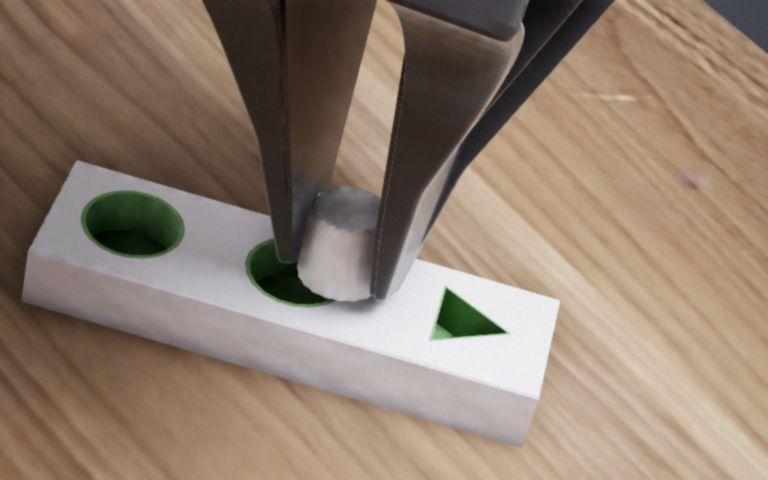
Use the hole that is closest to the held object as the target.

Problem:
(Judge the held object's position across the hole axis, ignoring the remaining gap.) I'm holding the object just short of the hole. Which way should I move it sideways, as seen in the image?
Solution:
Left.
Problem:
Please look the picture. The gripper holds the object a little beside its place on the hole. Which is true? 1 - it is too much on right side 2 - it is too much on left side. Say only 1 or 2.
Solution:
1
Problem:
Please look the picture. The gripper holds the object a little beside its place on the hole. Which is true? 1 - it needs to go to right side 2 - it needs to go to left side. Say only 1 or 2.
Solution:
2
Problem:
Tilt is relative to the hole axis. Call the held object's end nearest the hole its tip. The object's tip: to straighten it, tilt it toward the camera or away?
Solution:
Away, by 2.1°.
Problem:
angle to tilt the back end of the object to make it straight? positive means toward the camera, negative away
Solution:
+2.1°
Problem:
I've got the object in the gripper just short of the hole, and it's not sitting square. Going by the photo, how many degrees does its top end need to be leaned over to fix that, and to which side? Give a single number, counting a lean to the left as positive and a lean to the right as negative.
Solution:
-4.6°
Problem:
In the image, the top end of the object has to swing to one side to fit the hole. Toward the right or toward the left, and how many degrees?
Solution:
Toward the right, 4.6°
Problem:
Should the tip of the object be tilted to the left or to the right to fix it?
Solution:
The tip should be tilted to the left.
